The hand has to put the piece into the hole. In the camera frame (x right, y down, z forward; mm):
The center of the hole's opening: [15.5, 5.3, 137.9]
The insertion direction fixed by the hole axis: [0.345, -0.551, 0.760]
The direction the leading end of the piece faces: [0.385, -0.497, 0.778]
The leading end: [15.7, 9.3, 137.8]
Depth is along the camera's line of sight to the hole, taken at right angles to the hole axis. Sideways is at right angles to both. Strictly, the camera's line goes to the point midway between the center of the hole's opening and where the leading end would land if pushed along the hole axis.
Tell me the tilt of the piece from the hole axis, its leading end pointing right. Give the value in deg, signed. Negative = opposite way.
3
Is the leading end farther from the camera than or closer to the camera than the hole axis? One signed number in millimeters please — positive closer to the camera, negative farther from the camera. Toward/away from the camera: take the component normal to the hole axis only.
-2.9
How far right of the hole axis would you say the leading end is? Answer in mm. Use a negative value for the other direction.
1.8
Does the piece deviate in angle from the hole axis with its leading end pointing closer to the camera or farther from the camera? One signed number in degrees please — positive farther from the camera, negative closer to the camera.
2
